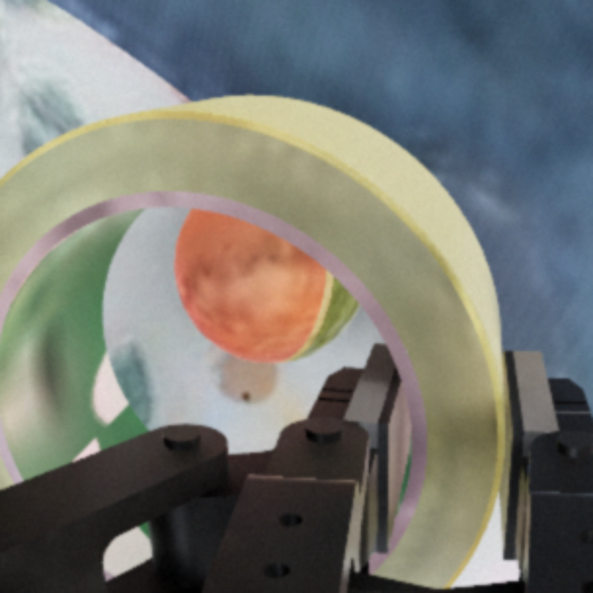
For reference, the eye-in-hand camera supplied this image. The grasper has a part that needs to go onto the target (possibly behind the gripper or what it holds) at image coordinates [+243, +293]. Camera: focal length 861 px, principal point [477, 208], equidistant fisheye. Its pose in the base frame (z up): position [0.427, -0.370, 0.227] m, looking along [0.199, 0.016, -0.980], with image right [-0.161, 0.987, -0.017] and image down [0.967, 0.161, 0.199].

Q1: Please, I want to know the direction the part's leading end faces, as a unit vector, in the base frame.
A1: [0.02, 0.00, -1.00]
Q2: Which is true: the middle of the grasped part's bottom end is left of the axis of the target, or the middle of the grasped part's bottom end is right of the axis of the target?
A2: right
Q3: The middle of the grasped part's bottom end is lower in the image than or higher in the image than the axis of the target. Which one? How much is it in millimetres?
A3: 6.8 mm lower
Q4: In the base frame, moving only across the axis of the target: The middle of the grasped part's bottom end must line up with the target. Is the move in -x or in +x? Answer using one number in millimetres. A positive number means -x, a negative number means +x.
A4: 5.8
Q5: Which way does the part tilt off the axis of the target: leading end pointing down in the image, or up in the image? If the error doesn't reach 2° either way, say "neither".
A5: neither
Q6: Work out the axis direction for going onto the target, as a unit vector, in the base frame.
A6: [0.00, 0.00, -1.00]
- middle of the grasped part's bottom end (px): [258, 338]
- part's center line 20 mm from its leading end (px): [233, 371]
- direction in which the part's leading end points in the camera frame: [0.01, -0.18, 0.98]
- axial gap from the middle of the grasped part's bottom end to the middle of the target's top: 10.3 mm
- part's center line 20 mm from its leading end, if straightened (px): [232, 373]
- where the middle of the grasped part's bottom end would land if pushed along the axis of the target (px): [270, 323]
